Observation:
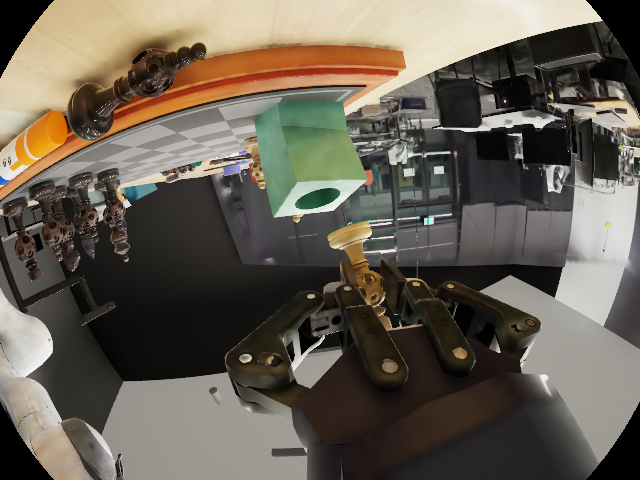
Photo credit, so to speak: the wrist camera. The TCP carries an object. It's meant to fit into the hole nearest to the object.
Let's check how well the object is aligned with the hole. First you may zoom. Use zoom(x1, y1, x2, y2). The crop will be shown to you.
zoom(210, 110, 410, 310)
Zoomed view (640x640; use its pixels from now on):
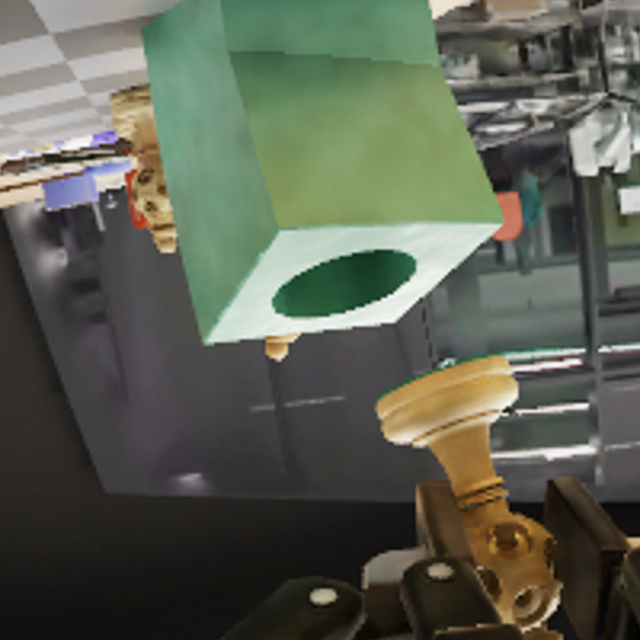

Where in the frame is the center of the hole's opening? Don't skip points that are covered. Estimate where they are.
(345, 286)

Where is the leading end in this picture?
(440, 377)

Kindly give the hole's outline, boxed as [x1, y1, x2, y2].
[271, 249, 417, 319]

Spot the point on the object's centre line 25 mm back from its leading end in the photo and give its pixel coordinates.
(477, 489)

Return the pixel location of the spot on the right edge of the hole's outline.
(418, 262)

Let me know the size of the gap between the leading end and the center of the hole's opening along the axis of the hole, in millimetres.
26.9

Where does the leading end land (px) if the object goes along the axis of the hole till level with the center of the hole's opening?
(402, 266)

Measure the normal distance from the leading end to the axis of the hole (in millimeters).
13.7
